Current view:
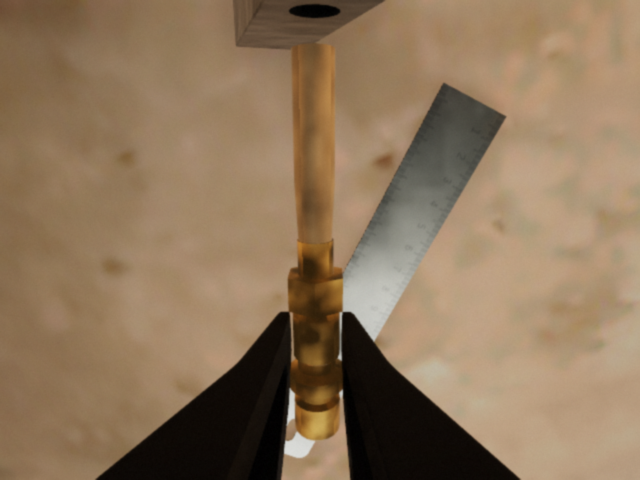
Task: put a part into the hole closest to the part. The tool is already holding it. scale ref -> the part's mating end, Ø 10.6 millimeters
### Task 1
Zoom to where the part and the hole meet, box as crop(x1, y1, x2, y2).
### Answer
crop(190, 0, 440, 250)
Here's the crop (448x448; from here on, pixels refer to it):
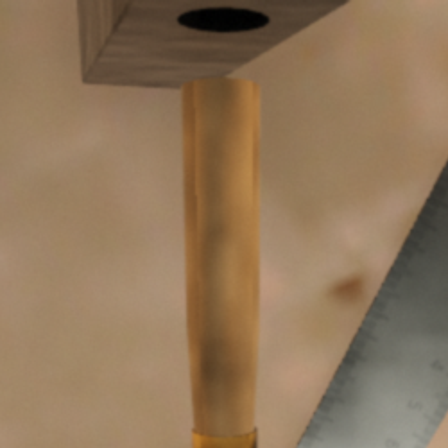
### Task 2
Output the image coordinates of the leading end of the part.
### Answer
[220, 87]
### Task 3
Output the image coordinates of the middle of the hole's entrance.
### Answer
[223, 20]
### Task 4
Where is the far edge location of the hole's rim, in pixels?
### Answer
[223, 32]
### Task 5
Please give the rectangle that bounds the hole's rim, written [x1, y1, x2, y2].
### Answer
[176, 7, 269, 32]
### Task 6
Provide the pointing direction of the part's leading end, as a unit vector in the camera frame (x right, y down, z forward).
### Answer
[-0.01, -0.97, -0.25]
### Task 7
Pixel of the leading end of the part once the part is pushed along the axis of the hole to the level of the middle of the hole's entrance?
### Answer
[220, 26]
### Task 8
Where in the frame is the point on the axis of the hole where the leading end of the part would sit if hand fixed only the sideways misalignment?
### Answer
[223, 84]
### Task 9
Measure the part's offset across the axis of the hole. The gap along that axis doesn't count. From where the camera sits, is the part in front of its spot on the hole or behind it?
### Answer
behind
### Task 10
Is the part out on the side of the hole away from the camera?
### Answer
Yes
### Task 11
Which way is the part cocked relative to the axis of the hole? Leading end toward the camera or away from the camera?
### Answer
Away
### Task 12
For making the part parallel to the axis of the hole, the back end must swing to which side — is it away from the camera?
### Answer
Yes
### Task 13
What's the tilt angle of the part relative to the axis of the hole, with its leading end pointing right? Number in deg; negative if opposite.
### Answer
-1
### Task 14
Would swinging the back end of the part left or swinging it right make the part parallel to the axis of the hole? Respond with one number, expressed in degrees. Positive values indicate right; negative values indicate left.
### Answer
-1
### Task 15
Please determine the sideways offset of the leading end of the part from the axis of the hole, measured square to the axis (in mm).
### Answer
3 mm
